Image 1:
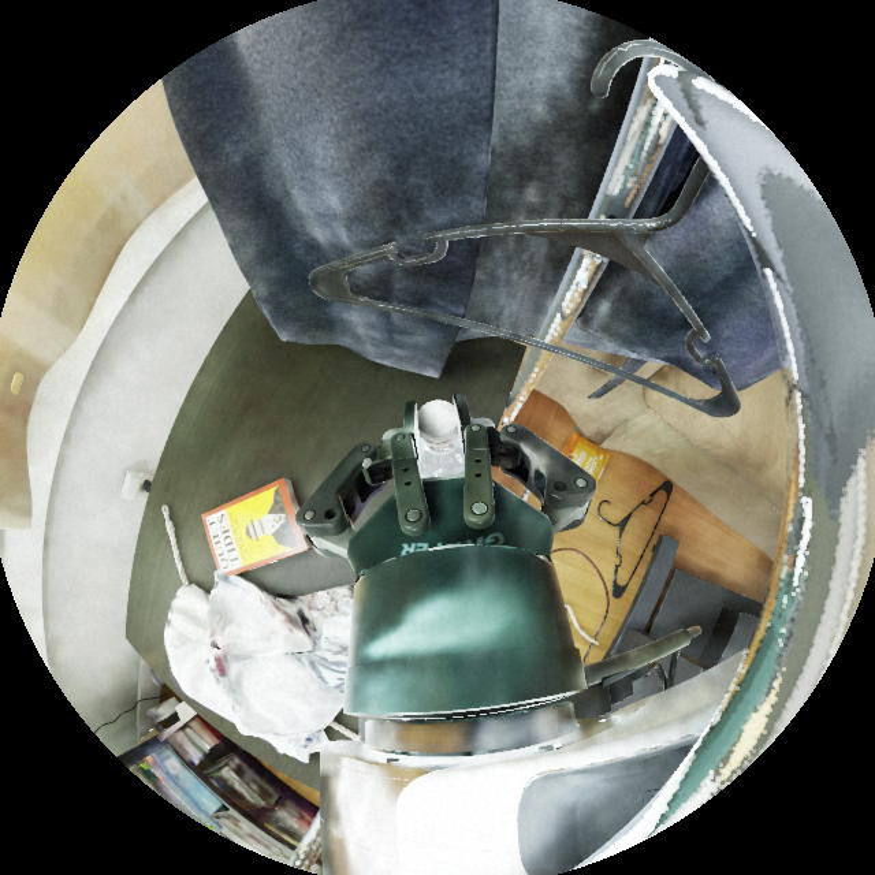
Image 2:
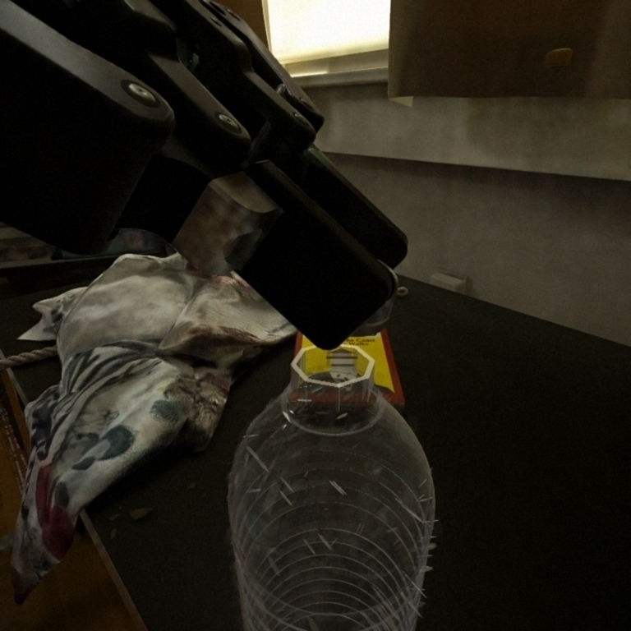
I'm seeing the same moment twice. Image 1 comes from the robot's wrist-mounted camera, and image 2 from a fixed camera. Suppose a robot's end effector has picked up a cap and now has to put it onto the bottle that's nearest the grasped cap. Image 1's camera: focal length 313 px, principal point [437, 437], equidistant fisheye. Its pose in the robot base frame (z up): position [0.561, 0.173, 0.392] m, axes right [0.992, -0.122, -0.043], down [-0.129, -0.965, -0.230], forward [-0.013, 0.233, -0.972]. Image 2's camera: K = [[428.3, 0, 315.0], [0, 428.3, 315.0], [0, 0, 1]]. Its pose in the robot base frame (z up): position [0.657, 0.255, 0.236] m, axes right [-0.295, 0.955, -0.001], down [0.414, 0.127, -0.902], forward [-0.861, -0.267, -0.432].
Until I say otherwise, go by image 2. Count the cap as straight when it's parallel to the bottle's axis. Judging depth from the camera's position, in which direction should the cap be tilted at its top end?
Away from the camera's position
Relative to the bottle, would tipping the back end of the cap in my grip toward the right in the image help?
No
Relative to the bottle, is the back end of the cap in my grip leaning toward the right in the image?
Yes
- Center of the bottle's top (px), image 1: [440, 431]
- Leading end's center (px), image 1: [438, 426]
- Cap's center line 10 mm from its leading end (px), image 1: [437, 418]
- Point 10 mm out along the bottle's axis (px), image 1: [439, 428]
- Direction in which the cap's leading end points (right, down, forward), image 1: [0.08, 0.44, 0.90]
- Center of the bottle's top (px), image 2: [333, 362]
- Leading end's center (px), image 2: [333, 306]
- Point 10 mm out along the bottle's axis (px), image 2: [333, 329]
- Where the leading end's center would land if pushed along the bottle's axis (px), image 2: [332, 361]
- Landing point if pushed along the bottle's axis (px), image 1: [439, 432]
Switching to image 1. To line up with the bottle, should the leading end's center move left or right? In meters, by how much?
Right, 0.0002 m
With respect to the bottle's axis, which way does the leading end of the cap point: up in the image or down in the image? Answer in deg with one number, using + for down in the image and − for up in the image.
12.8
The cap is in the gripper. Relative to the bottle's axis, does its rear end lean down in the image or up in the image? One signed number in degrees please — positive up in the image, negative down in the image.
12.8
